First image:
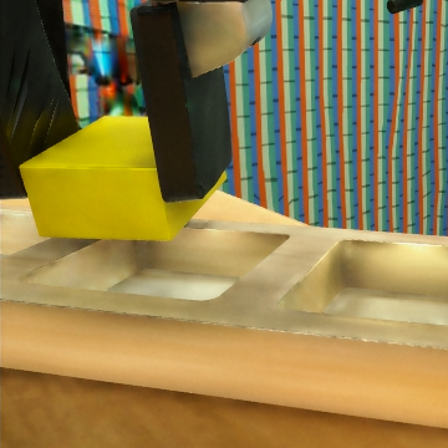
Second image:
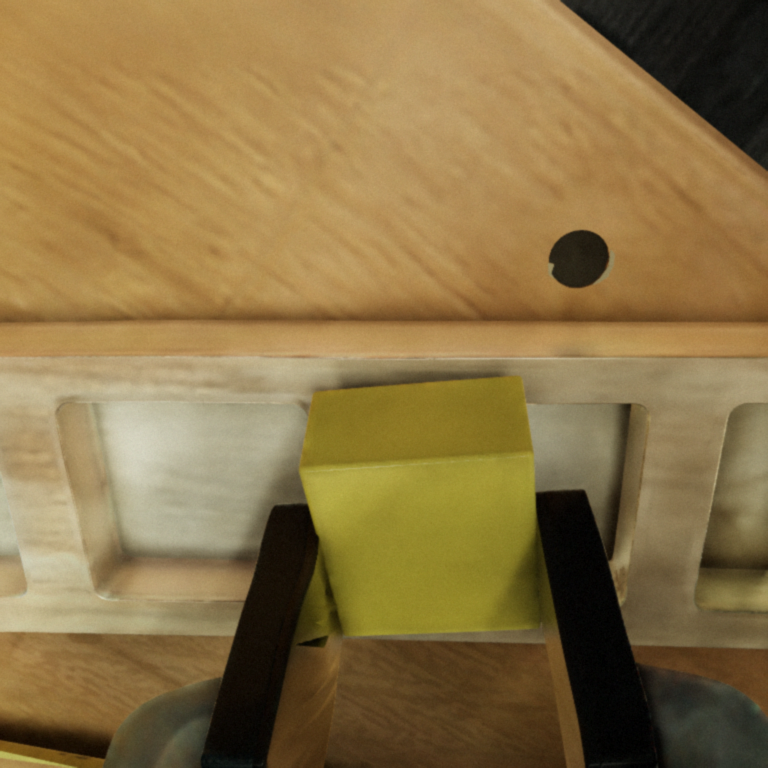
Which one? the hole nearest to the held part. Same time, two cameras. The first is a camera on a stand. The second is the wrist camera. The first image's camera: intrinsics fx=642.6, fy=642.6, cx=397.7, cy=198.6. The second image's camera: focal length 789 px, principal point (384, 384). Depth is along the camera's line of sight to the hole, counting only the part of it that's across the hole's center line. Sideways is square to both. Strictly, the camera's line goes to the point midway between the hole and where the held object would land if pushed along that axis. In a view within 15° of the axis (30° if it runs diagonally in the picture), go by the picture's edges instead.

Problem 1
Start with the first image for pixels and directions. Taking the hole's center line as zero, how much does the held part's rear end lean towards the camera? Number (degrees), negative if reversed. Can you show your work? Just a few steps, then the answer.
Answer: Leading end at (141, 206)
10 mm back along its center line: (132, 163)
If it were straight, that would be at (137, 161)
The difference has a component of 1.3 px nearer to the camera
At about 0.83 px/mm, that's 1.3 / 0.83 = 1.6 mm
Its rear end leans asin(1.6 / 10) = 9° that way, so its leading end points further from the camera
Final answer: 9
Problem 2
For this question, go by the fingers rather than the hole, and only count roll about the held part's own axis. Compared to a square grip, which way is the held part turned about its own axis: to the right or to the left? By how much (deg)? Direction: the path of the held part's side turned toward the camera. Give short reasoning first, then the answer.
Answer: Across its leading end, its midline runs from (81, 204) to (202, 207)
Square in the fingers, that would run from (81, 204) to (202, 207)
So it's rolled about 0°
Final answer: 0 deg
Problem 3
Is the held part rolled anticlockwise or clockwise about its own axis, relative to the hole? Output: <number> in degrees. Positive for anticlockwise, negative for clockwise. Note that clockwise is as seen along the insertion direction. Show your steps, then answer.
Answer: Across its leading end, its midline runs from (81, 204) to (202, 207)
Matched to the hole, that would run from (85, 202) to (199, 210)
So it's rolled about 6° anticlockwise
Final answer: 6
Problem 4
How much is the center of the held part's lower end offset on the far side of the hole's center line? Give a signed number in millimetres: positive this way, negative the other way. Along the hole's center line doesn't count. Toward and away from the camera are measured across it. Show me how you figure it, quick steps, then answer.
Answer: The first image: leading end at (141, 206), hole at (167, 256)
The second image: leading end at (428, 471), hole at (509, 512)
Let g be the gap along the axis, d the offset away from the first image's camera, and s the offset to the right in the first image
s ≈ -4.4 mm
In the first image it looks 11.6 mm out along the axis: 0.95 g + 0.31 d + 0.01 s = 11.6
In the second image it looks -7.1 mm out along the axis: 0.56 g - 0.76 d - 0.33 s = -7.1
Solving: g = 6.9 mm, d = 16.4 mm
Final answer: 16.4
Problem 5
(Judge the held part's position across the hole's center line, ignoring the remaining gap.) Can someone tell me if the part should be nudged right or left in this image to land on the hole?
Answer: It should be nudged right.
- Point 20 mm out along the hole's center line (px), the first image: (160, 159)
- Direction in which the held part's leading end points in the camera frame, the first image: [0.02, 0.91, 0.41]
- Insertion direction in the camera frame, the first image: [-0.01, 0.97, 0.24]
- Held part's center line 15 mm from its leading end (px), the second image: (427, 549)
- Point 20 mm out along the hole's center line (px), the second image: (521, 596)
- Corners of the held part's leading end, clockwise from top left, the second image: (312, 389), (521, 371), (530, 543), (351, 554)
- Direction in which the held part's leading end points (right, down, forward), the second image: [0.05, -0.58, 0.81]
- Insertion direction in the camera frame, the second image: [0.06, -0.42, 0.91]
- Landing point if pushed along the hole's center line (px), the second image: (428, 448)
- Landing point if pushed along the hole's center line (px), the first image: (143, 235)
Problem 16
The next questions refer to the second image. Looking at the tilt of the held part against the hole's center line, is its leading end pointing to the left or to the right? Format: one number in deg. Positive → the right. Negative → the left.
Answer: 1
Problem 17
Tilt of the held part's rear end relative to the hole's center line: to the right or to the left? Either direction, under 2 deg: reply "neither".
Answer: neither
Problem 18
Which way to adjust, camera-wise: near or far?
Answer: Far.
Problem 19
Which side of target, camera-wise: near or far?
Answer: Near.
